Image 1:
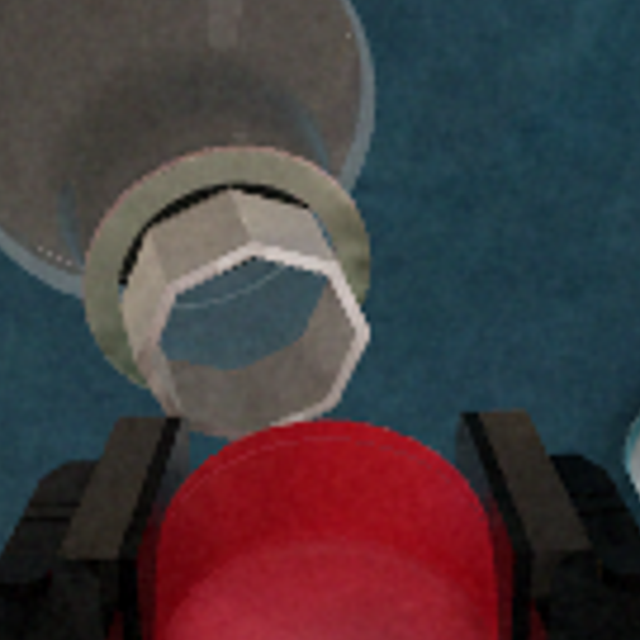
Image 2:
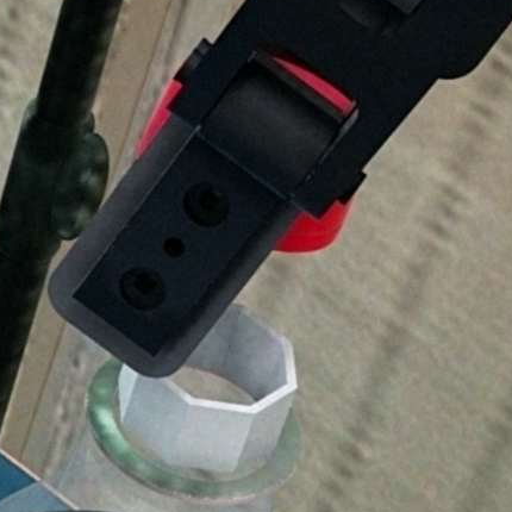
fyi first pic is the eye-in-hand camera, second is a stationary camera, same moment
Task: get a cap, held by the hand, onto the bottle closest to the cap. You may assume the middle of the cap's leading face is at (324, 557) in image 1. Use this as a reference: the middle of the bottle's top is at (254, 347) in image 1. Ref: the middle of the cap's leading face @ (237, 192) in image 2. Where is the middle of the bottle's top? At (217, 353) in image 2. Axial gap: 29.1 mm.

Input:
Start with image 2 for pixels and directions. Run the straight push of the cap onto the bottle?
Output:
Not yet. Tilt the cap's rear end 5 degrees to the left and 13 degrees toward the viewer, pivoting on its leading end. Shift the cap 4.8 mm to the right. Then slide it straight on.

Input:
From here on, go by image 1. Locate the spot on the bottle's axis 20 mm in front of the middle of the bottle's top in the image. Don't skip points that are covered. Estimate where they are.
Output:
(298, 459)

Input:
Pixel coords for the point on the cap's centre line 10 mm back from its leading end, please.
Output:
(326, 628)

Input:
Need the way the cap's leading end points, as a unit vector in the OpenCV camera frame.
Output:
[-0.01, -0.48, 0.88]

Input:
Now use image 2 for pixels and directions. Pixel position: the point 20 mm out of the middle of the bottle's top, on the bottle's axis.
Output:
(252, 252)

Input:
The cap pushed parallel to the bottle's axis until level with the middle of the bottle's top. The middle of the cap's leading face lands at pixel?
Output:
(187, 342)

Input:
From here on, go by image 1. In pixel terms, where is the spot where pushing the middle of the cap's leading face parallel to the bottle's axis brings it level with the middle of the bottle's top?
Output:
(258, 384)

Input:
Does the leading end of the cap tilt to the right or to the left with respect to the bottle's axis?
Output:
Right

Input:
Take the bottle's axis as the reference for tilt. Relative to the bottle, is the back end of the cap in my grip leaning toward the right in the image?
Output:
No
